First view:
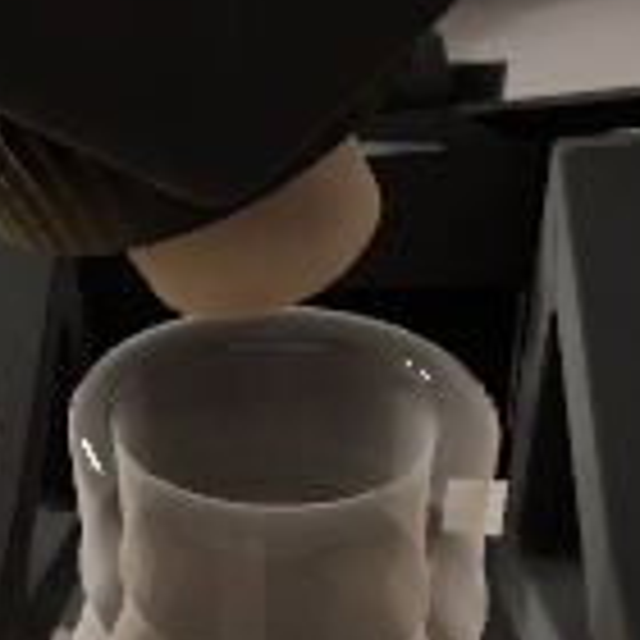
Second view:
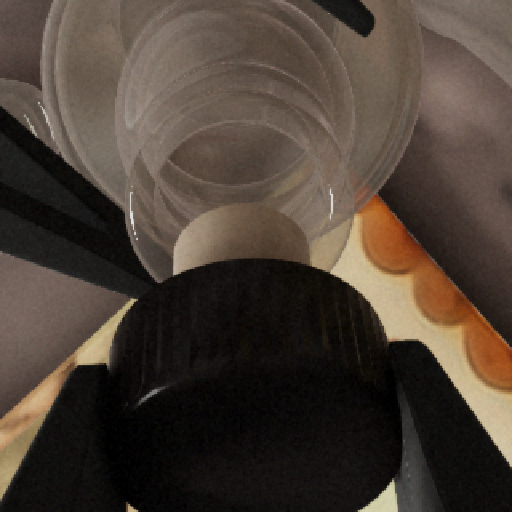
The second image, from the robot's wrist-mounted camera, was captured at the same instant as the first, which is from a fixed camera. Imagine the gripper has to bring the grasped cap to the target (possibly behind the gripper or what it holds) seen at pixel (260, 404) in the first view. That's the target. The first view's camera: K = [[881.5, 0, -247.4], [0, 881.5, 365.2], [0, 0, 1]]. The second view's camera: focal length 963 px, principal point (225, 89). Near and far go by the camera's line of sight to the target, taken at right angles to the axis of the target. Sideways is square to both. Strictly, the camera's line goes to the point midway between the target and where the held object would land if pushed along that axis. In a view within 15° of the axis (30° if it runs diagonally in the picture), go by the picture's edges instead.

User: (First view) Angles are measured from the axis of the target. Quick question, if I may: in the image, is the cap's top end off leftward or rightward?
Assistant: It is off 19° leftward.

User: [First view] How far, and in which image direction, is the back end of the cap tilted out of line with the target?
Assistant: 19° to the left

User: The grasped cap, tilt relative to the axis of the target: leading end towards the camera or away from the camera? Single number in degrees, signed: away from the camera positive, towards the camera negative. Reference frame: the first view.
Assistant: 16
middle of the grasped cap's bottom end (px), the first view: (260, 243)
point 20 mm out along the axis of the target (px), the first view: (258, 180)
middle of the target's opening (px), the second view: (239, 209)
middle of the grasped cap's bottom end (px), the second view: (241, 248)
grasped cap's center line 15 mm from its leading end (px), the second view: (248, 354)
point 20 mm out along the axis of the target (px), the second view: (242, 266)
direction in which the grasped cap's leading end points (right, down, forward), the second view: [-0.04, -0.58, 0.82]
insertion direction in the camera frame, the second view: [0.00, -0.19, 0.98]
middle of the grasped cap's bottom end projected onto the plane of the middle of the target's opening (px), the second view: (239, 208)
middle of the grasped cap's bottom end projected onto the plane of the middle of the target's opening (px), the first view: (261, 403)
